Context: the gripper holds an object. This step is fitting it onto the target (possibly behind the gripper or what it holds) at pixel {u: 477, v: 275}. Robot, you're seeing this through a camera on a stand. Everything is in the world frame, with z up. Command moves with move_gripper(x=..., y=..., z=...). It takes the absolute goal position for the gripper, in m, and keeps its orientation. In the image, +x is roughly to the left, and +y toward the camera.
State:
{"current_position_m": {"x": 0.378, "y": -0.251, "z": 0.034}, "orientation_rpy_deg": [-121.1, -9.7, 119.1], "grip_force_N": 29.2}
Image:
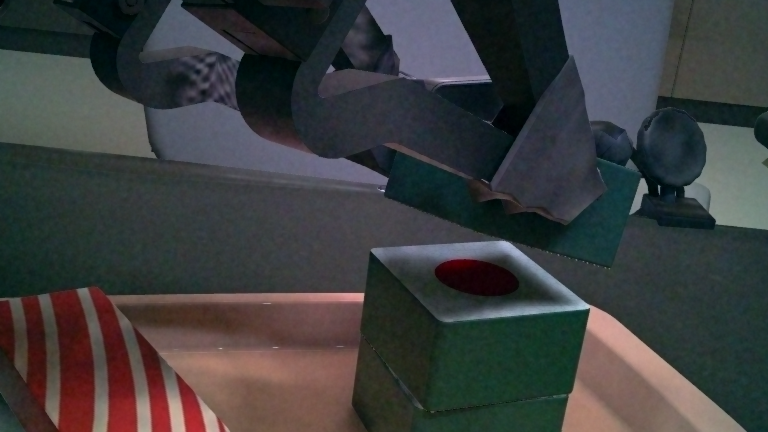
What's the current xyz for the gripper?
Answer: {"x": 0.378, "y": -0.251, "z": 0.034}

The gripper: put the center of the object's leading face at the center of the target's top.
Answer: move_gripper(x=0.379, y=-0.255, z=0.022)

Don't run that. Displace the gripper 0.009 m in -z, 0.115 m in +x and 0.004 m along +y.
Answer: move_gripper(x=0.493, y=-0.247, z=0.025)
